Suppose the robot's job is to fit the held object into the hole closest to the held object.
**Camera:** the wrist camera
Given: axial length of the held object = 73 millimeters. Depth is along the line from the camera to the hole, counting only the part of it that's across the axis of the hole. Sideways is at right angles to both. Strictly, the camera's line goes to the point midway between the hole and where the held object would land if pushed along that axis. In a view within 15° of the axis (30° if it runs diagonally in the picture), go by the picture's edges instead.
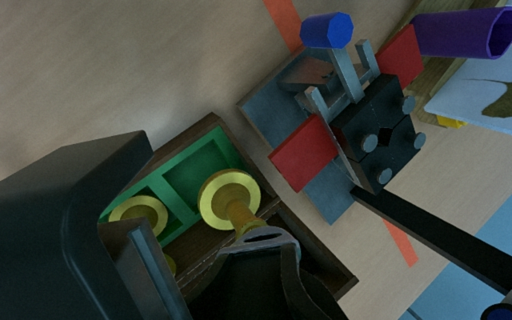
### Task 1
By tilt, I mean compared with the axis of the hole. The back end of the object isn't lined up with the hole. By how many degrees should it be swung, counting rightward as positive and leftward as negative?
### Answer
+3°
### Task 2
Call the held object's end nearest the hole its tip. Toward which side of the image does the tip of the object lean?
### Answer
Right
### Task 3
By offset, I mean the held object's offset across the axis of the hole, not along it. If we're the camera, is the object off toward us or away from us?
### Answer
away from us
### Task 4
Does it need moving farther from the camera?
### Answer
No.
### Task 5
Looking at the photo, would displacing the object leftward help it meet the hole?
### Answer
Yes
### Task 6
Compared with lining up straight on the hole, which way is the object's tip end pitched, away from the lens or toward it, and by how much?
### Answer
Away from the lens, 6°
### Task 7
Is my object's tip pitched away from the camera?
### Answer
Yes.
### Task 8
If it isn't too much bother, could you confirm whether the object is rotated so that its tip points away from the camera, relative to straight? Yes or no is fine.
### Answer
Yes
